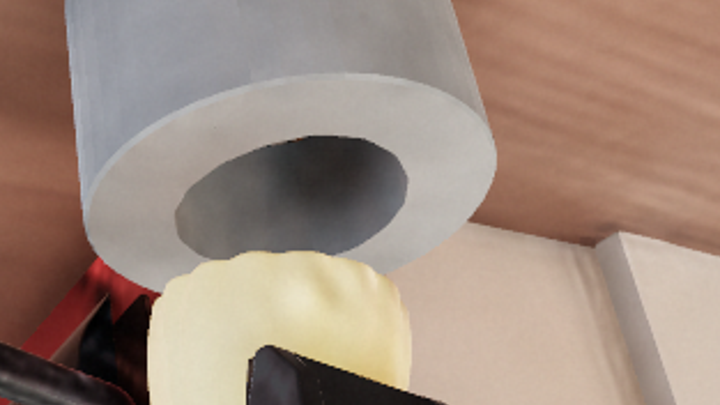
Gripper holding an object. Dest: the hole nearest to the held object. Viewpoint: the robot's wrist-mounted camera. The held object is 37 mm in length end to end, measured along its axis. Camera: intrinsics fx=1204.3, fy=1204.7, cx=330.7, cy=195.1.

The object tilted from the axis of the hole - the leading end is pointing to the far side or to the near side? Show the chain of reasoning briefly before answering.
If it were straight, the object would be seen about 64° from end-on
It's seen about 63° from end-on
Its back end leans 64 - 63 = 1° to the near side, so its leading end points to the far side
=> Far side
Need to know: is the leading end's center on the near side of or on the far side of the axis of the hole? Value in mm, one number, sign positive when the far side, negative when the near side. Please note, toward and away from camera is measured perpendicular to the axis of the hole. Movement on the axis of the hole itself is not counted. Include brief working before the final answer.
Leading end at (284, 310), hole at (295, 206)
Gap along the axis ≈ 19.9 mm
Pushed straight in, it lands at (259, 174)
Its miss has a component of 38.5 px to the near side
Scale that way ≈ 3.97 px/mm
Offset = 38.5 / 3.97 = 9.7 mm
=> -9.7
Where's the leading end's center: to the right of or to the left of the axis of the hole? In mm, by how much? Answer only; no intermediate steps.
3.8 mm left
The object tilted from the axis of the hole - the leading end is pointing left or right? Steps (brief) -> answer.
Leading end at (284, 310)
10 mm back along its center line: (280, 387)
If it were straight, that would be at (297, 386)
The difference has a component of 16.6 px left
At about 8.61 px/mm, that's 16.6 / 8.61 = 1.9 mm
Its back end leans asin(1.9 / 10) = 11° that way, so its leading end points right
=> Right
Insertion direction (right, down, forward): [-0.18, -0.84, 0.52]
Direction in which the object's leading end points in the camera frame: [0.01, -0.84, 0.54]
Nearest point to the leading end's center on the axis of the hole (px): (320, 337)
